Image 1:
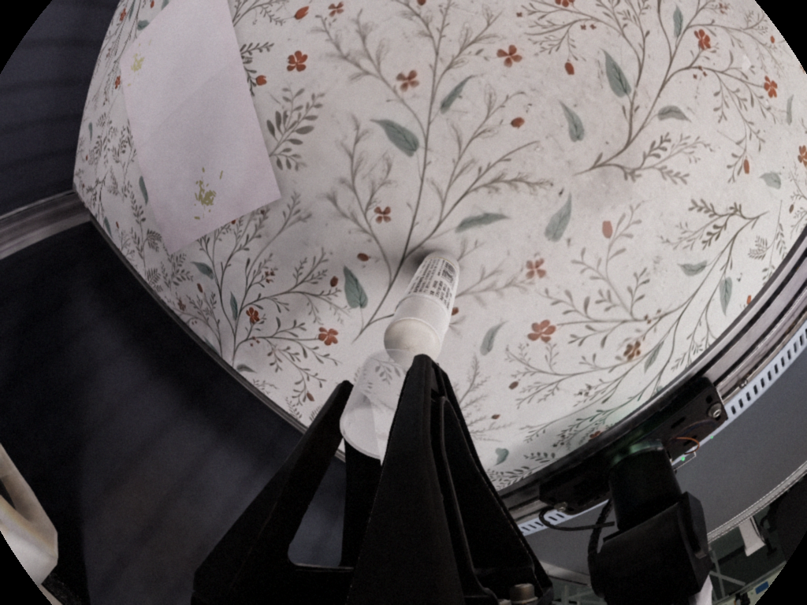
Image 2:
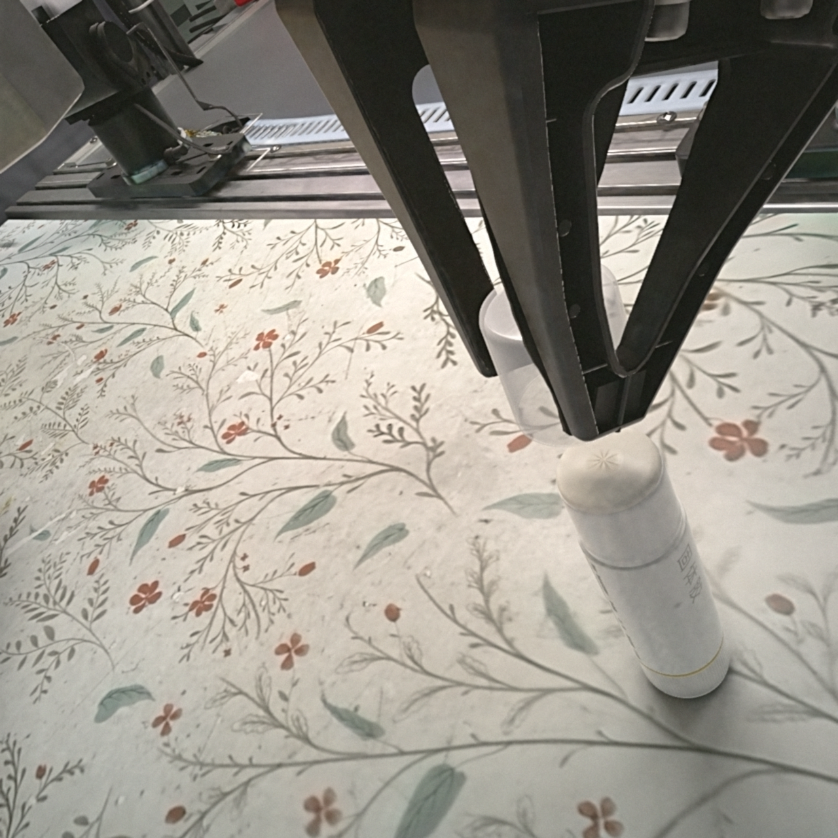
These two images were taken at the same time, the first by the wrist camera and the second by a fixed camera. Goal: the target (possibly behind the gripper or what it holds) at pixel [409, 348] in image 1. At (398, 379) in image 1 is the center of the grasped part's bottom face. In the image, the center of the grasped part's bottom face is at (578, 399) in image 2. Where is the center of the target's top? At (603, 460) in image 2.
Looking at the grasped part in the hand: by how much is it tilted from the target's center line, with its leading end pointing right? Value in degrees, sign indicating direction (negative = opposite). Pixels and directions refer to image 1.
-4
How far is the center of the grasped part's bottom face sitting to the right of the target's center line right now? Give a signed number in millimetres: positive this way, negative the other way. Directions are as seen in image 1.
0.2
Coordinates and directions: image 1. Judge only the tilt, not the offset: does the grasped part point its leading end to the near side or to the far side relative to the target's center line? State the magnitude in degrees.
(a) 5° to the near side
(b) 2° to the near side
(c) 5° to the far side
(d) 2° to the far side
b
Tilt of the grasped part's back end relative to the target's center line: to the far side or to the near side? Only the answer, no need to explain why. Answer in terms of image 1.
Far side
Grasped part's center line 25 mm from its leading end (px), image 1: (381, 436)
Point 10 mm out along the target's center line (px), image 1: (403, 363)
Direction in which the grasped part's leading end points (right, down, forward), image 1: [0.18, -0.48, 0.86]
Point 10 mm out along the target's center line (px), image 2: (591, 430)
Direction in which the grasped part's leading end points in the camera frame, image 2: [0.36, 0.70, 0.61]
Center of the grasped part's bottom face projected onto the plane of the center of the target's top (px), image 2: (603, 459)
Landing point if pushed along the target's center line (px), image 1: (410, 348)
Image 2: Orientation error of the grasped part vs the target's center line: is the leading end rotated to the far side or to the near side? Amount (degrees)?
Near side, 3°
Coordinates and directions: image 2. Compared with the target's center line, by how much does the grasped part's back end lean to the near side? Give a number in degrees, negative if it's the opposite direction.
-3
